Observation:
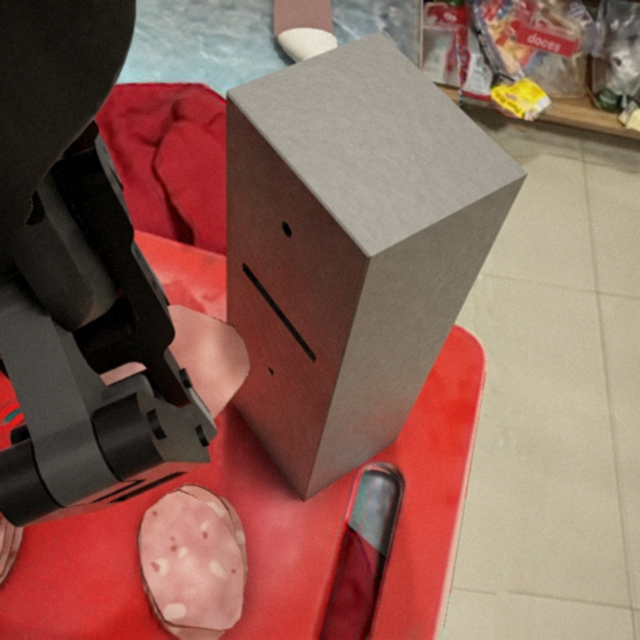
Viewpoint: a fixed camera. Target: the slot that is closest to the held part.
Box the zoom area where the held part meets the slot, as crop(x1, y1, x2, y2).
crop(150, 240, 370, 460)
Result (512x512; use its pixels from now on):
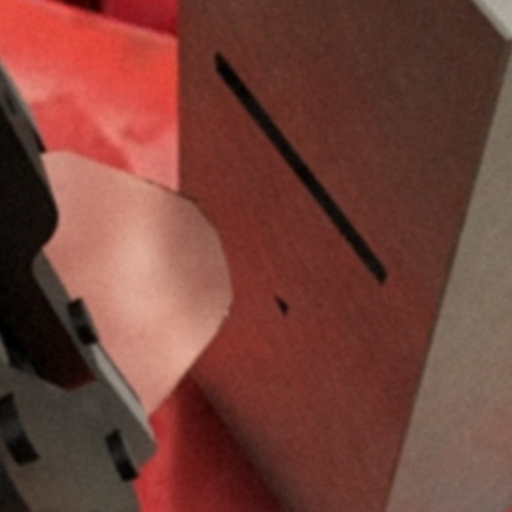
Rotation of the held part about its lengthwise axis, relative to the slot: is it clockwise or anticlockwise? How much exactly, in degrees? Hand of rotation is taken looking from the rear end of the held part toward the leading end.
18 deg clockwise
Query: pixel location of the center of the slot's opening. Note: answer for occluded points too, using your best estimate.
(297, 164)
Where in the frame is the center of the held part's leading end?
(222, 246)
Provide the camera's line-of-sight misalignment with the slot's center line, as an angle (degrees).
70
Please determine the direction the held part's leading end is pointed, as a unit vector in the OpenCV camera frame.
[0.88, -0.28, 0.39]
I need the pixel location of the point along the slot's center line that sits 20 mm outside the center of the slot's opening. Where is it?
(174, 230)
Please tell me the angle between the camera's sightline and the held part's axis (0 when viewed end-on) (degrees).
73
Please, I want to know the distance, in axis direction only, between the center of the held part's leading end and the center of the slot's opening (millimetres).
15
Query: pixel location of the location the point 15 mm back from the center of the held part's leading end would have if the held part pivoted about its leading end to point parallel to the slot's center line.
(127, 298)
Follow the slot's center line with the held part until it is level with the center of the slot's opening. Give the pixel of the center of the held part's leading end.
(314, 197)
